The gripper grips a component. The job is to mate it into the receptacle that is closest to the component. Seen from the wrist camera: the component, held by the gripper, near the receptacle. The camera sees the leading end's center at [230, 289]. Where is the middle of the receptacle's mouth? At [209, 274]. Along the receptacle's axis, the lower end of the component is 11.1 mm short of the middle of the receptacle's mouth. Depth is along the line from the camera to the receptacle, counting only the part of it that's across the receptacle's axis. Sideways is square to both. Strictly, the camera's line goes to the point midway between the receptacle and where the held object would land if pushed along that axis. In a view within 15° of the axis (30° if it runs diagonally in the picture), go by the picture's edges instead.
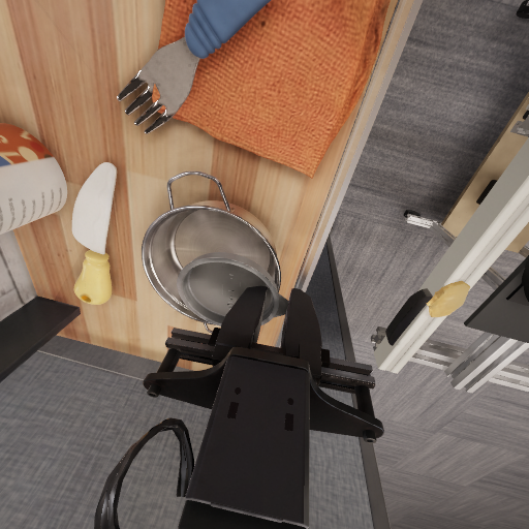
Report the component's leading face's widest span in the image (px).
95
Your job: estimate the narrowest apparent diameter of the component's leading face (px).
64
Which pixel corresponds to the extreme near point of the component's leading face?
[248, 257]
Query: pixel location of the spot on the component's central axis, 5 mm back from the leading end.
[228, 294]
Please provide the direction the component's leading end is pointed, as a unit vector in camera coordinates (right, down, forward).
[0.15, -0.64, 0.76]
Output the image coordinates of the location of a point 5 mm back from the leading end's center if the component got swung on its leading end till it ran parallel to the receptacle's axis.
[228, 293]
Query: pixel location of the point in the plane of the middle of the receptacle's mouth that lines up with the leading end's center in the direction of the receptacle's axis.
[234, 279]
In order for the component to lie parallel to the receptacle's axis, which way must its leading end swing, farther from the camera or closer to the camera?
farther
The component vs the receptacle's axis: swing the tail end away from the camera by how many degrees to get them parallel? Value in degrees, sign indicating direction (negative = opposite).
-8
